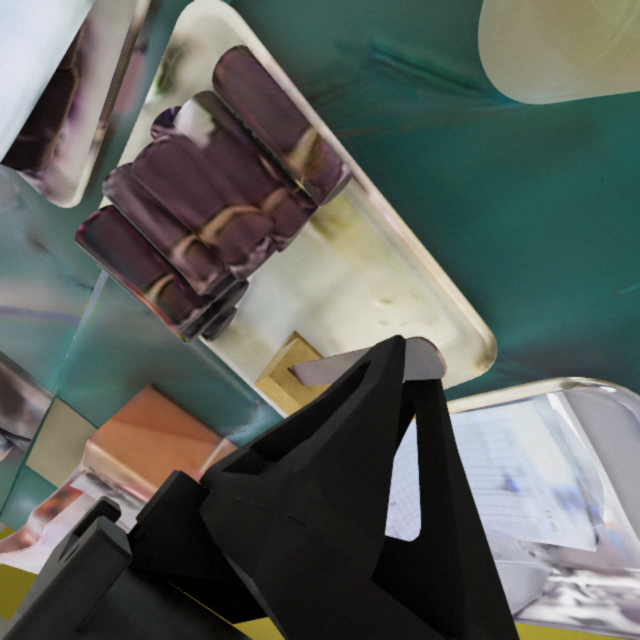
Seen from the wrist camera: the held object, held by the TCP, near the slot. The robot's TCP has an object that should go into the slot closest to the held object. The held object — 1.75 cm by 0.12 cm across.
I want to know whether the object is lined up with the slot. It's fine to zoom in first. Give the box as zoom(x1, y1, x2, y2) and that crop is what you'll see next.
zoom(260, 320, 370, 430)
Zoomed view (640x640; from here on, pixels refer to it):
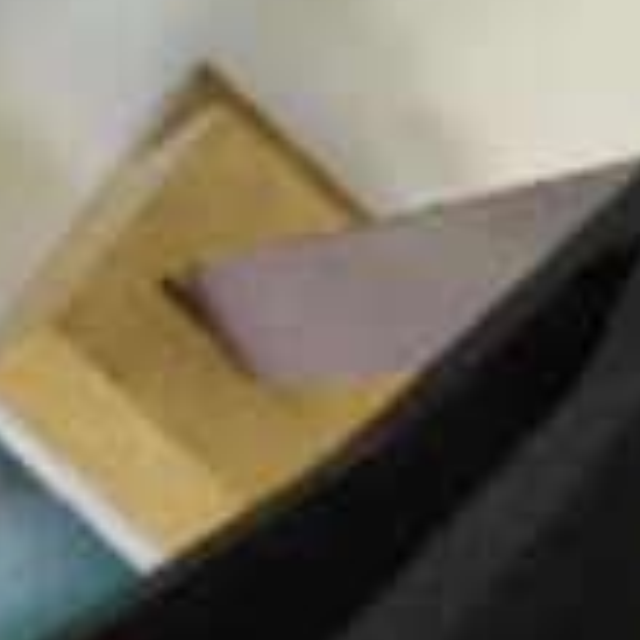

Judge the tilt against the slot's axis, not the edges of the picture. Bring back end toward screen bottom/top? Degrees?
Toward screen top, 6°

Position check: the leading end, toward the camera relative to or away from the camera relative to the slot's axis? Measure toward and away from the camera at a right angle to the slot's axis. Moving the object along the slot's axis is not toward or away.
Toward

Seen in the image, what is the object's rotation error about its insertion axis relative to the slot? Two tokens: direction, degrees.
clockwise 17

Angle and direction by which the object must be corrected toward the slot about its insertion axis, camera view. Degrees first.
17° counterclockwise

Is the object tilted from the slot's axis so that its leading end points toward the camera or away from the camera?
Away

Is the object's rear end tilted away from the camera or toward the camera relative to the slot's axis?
Toward

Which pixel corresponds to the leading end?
(207, 324)

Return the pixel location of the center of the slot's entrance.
(212, 327)

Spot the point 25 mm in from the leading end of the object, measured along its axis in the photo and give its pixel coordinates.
(278, 314)

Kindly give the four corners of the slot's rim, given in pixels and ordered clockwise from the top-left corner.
(167, 275), (267, 366), (257, 380), (157, 288)

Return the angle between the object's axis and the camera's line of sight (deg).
20 degrees

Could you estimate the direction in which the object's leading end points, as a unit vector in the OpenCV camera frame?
[-0.40, 0.20, 0.89]

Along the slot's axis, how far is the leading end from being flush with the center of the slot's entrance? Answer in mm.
8.3 mm

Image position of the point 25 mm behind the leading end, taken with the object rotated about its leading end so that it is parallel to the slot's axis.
(301, 280)

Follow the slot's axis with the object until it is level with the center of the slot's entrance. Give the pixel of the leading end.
(180, 337)

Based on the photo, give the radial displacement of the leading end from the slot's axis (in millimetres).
5.2 mm
